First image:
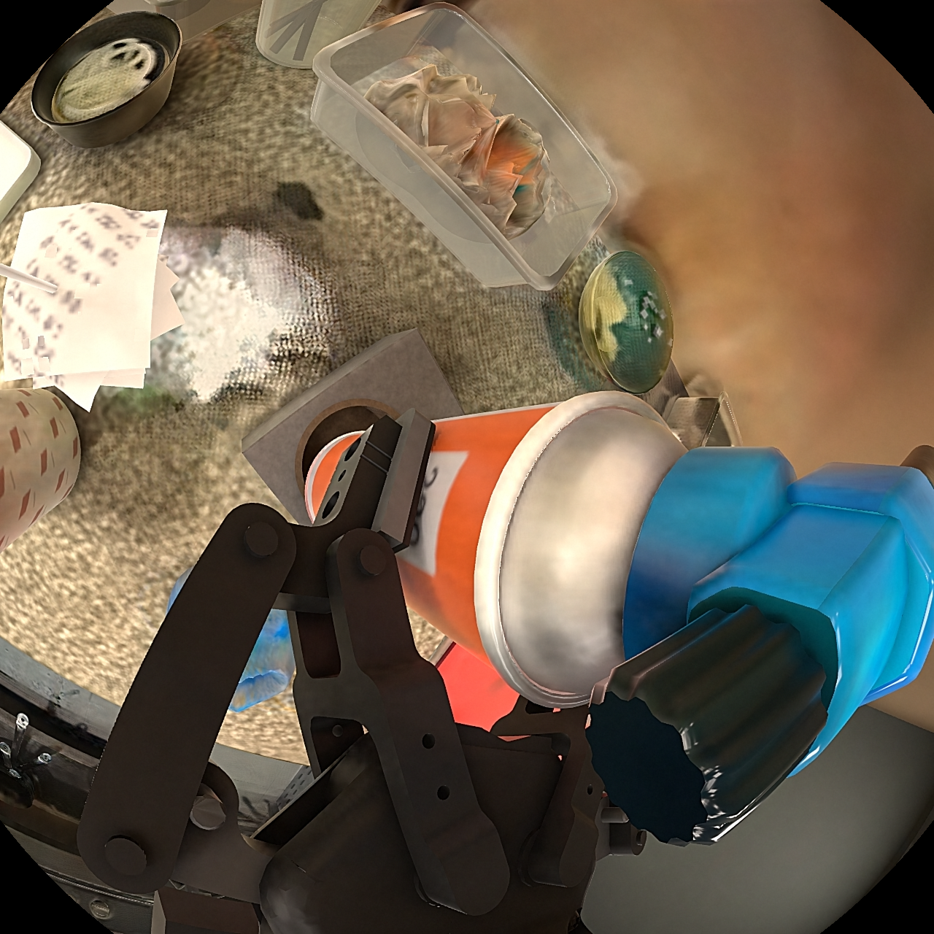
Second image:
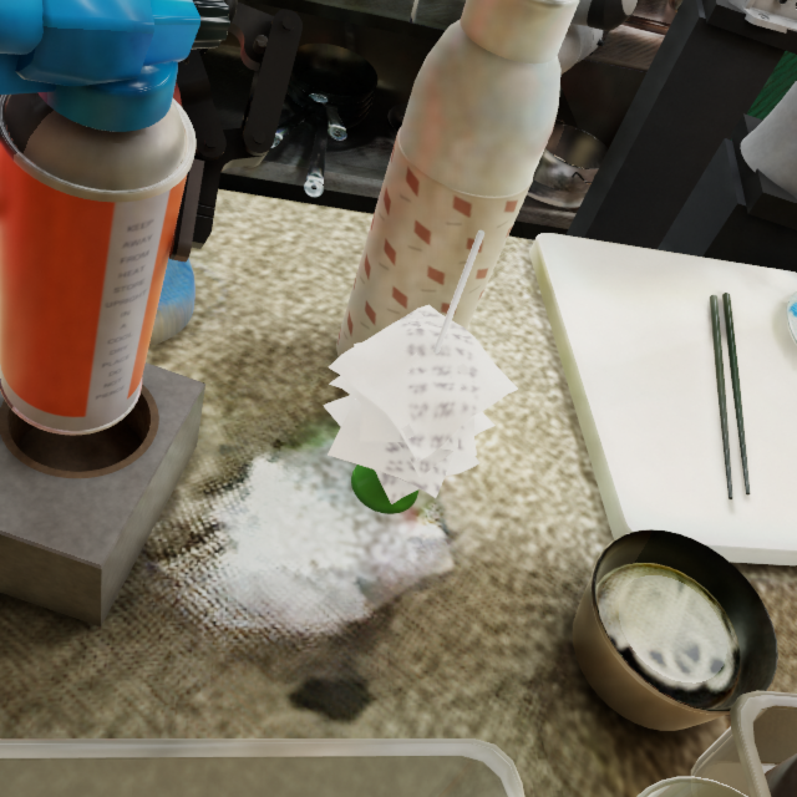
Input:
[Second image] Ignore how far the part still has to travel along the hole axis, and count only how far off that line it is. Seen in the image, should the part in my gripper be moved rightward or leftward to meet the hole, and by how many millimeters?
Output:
Rightward, 3.7 mm

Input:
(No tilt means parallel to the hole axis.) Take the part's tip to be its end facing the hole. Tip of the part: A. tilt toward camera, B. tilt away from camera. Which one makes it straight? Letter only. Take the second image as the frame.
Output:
A

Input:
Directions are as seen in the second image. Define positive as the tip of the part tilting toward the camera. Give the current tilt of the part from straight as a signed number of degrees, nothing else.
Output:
-9

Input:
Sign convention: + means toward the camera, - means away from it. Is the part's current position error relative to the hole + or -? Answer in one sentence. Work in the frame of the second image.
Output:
The error is -.

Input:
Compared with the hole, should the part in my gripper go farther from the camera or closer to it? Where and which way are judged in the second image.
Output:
It should go closer to the camera.

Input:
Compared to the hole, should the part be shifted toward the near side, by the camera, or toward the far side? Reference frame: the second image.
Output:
Toward the near side, 11.7 mm.

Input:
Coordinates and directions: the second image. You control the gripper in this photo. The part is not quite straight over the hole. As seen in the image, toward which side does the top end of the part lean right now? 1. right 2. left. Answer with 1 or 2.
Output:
1

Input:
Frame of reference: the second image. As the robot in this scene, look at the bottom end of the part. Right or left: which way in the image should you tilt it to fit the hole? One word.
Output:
right

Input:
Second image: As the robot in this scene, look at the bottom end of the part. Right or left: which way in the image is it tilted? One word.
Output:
left
